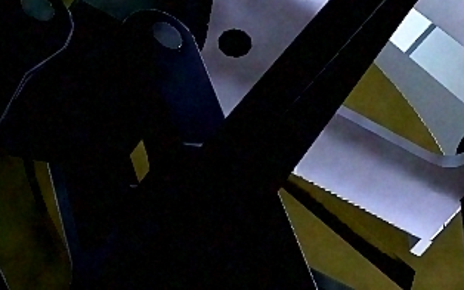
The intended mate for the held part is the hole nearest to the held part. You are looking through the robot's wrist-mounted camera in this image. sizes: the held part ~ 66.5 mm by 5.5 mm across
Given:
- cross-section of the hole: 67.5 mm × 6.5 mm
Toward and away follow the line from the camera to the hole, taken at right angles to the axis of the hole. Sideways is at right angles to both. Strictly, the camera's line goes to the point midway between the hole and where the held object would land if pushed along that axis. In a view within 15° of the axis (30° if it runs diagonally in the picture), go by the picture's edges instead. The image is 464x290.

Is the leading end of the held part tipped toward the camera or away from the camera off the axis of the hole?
Toward
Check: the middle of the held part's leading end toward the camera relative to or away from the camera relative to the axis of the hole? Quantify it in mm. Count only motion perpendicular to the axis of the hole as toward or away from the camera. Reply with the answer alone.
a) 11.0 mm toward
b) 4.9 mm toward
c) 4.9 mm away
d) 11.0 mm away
b
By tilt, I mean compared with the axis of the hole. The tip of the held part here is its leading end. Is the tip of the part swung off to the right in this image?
Yes.
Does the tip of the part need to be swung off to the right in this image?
No.
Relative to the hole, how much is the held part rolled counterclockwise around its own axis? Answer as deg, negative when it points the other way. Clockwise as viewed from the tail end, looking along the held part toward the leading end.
16
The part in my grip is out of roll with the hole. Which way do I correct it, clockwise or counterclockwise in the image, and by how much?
Clockwise, by 16°.
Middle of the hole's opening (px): (274, 166)
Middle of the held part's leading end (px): (270, 170)
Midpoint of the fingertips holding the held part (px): (347, 14)
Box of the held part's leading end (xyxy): [110, 80, 419, 256]
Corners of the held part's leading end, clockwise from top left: (114, 80), (417, 236), (419, 256), (110, 98)
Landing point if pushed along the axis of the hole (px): (262, 177)
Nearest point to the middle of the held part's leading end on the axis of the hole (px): (282, 158)
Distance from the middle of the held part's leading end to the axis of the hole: 4.9 mm
